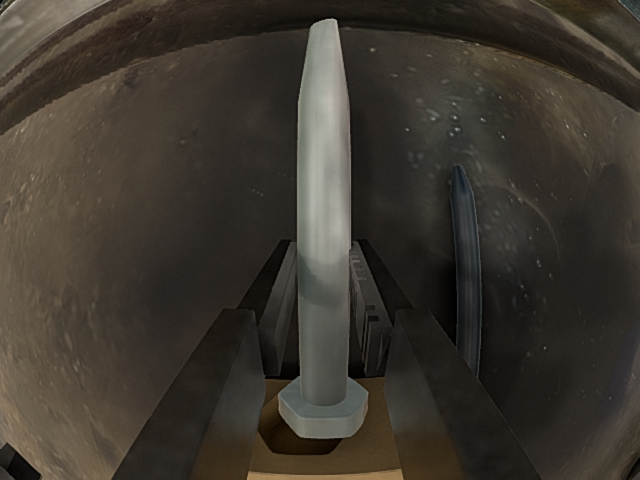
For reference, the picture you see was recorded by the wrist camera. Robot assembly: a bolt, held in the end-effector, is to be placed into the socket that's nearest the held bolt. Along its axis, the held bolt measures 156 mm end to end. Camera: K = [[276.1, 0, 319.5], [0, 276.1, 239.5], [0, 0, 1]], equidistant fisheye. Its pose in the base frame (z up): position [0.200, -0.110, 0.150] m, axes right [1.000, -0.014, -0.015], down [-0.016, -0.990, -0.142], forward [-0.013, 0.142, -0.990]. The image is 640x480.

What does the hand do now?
Tilt the bolt's rear end 6° to the near side, pivoting on its leading end. Shift the bolt 9.1 mm left. Then guide it straight in.

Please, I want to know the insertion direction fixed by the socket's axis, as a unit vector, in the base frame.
[0.00, -0.95, -0.32]

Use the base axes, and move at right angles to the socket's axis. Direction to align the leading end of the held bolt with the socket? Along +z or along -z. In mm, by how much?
-z, 0.5 mm

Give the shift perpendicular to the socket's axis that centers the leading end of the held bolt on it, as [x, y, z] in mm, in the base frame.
[-9.2, 0.2, -0.5]
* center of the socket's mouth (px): [301, 420]
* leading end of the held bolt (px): [323, 415]
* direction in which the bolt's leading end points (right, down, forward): [0.00, 1.00, 0.07]
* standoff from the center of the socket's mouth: 3.7 mm
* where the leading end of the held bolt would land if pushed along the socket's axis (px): [323, 421]
